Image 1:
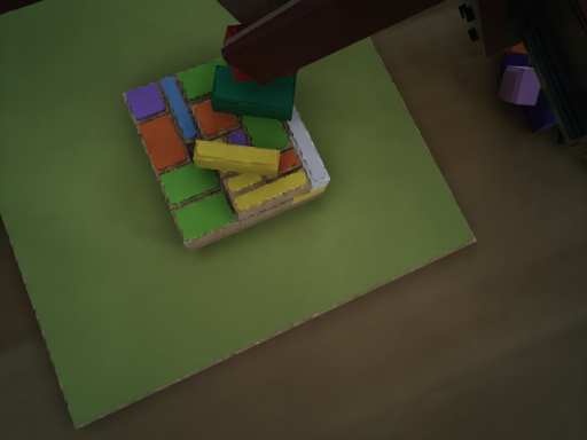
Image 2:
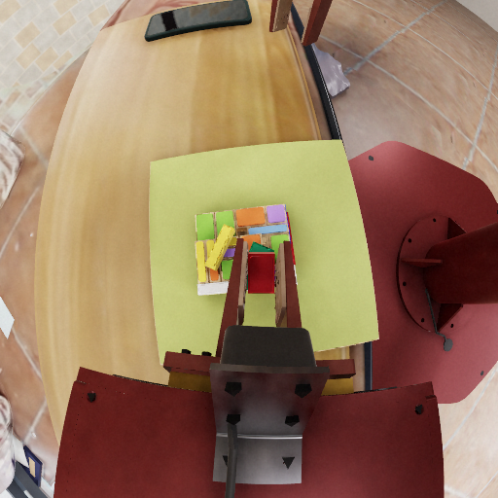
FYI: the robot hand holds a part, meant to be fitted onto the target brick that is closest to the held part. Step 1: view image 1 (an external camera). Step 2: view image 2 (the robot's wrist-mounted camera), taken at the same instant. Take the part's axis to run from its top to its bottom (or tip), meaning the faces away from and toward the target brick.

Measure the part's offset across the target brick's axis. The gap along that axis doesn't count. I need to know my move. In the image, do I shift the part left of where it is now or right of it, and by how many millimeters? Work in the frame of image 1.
Left of it, 2.5 mm
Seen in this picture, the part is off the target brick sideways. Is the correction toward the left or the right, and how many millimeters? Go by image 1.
Toward the left, 2.5 mm
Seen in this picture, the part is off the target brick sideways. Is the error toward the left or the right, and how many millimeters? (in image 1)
Toward the right, 2.5 mm
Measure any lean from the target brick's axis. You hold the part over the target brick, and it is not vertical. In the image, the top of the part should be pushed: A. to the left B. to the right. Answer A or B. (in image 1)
A
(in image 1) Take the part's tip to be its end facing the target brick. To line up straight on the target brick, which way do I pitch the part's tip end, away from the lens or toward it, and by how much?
Away from the lens, 5°
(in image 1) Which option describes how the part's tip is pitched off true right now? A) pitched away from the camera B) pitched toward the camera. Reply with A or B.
B
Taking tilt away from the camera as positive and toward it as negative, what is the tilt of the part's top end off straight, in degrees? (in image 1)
+5°
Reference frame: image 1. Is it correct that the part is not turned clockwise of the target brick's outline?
Yes
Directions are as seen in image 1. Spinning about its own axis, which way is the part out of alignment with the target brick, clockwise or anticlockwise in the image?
It's out anticlockwise.
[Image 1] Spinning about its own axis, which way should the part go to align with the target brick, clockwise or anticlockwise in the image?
It should go clockwise.
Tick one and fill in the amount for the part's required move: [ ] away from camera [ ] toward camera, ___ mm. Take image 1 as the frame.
Toward camera, 5.2 mm
